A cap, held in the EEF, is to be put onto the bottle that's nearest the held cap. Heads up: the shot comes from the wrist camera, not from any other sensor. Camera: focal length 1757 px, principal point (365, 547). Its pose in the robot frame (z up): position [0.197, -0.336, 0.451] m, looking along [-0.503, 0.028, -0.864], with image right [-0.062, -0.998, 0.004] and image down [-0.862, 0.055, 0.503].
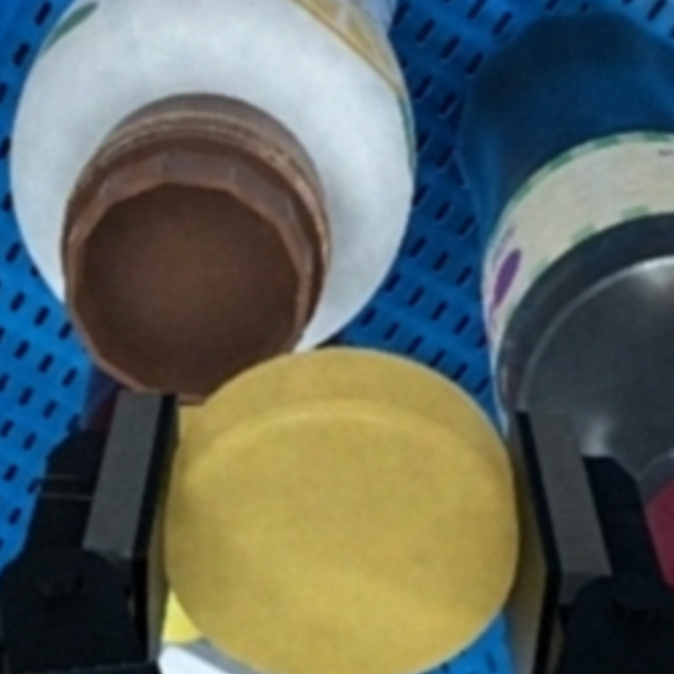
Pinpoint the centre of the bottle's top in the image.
(186, 292)
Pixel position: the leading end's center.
(341, 490)
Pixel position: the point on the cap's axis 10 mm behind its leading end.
(340, 540)
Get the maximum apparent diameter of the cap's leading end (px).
340
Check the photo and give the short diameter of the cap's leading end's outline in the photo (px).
278
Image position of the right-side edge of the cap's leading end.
(509, 508)
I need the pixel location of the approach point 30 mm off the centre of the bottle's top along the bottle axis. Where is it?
(166, 384)
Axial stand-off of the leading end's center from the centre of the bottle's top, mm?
45.1 mm
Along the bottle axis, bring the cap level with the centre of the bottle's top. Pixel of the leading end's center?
(344, 337)
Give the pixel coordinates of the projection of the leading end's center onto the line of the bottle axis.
(154, 438)
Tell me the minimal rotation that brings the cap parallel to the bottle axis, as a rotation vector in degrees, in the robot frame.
[1, 7, 0]
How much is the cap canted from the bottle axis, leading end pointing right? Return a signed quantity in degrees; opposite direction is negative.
-1
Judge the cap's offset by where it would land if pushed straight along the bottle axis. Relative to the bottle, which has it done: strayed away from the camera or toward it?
away
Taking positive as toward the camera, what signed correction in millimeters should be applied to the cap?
+3.8 mm
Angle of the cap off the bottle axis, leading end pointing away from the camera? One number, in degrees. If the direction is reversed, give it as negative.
-7
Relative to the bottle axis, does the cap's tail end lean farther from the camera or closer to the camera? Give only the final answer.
farther
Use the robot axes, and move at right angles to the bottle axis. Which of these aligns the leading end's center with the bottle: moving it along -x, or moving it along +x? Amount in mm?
8.2 mm +x
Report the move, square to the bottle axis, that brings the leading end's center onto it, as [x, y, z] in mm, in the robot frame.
[8.2, 21.3, 0.0]
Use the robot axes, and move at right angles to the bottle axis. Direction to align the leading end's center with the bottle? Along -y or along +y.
+y
